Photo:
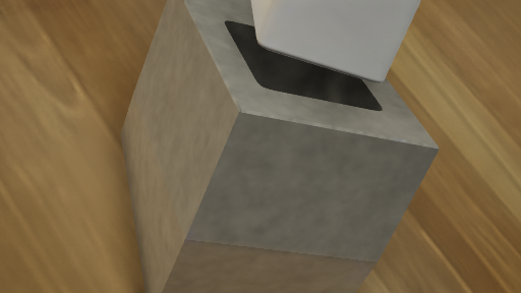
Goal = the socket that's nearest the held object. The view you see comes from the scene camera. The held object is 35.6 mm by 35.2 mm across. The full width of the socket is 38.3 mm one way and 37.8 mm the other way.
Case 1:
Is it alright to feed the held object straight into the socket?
No. Roll the held object 14.2° anticlockwise, as seen from its back end. Then guide it straight in.
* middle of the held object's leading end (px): (313, 41)
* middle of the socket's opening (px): (301, 64)
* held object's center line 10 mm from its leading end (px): (326, 8)
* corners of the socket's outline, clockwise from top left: (221, 18), (337, 45), (386, 112), (259, 87)
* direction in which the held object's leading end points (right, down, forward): [-0.34, 0.83, 0.45]
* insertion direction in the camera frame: [-0.36, 0.81, 0.45]
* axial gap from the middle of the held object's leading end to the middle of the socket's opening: 8 mm
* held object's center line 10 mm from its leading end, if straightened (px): (327, 9)
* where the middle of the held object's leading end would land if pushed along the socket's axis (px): (302, 65)
